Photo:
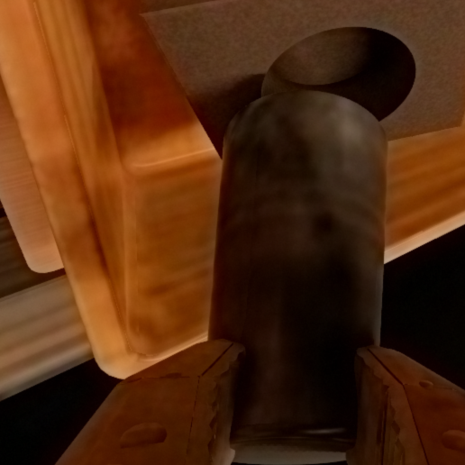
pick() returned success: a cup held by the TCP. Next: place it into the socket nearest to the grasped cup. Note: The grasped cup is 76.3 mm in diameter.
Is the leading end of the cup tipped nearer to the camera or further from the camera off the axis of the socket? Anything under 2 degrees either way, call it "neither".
further
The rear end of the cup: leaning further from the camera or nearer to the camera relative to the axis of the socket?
nearer
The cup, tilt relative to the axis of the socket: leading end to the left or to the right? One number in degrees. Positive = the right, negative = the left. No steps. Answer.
+10
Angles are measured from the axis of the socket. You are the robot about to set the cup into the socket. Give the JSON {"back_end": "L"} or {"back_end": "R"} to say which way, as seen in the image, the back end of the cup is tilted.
{"back_end": "L"}
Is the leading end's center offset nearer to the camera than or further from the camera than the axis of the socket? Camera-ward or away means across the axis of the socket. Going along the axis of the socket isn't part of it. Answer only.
further
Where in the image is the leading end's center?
(306, 151)
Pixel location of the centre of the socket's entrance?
(340, 89)
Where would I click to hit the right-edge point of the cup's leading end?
(389, 143)
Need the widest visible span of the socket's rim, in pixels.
158 px
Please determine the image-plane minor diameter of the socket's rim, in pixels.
105 px
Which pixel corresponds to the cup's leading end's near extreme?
(291, 89)
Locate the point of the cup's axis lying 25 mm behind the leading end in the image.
(304, 197)
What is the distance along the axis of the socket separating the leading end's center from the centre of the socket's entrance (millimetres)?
26 mm
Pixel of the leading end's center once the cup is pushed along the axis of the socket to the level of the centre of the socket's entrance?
(299, 109)
